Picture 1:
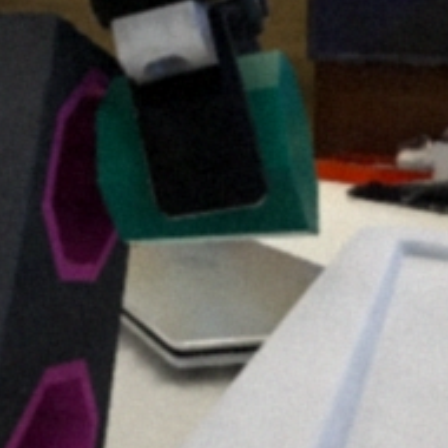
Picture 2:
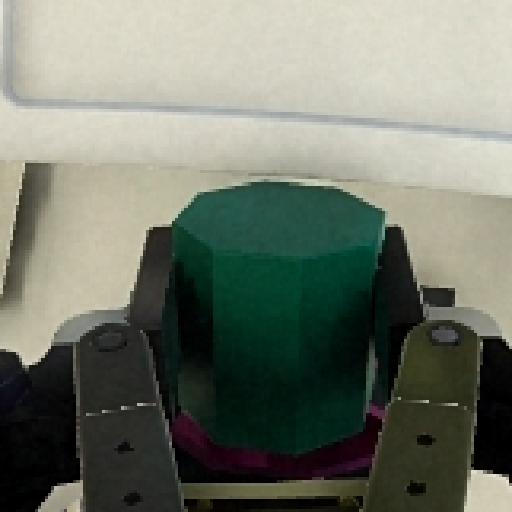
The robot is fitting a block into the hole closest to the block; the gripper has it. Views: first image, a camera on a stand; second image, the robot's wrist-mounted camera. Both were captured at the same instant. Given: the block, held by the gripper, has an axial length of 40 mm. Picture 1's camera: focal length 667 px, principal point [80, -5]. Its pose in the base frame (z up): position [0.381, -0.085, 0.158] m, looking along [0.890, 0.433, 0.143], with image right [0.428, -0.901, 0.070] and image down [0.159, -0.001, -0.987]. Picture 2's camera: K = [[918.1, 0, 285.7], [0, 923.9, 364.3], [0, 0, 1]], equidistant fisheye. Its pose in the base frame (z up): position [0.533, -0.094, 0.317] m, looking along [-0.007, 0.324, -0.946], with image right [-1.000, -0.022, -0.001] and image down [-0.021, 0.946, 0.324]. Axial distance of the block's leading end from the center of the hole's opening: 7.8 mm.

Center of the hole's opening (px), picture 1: [94, 173]
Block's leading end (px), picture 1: [128, 160]
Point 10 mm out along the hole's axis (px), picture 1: [133, 178]
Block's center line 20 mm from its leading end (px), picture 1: [210, 151]
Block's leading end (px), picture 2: [277, 399]
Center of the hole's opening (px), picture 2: [286, 427]
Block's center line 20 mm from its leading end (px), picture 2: [279, 311]
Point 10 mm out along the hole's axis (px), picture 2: [287, 382]
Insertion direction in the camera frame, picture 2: [-0.02, 0.95, 0.32]
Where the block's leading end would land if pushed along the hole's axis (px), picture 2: [276, 434]
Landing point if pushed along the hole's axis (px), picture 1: [99, 156]
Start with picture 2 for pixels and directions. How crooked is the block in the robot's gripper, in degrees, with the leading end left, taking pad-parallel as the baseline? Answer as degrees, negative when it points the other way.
2
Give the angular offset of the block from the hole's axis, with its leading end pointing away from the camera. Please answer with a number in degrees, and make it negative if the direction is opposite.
12
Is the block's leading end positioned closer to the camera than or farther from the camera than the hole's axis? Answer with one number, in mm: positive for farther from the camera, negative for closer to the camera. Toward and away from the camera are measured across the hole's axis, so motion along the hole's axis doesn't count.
-3.9
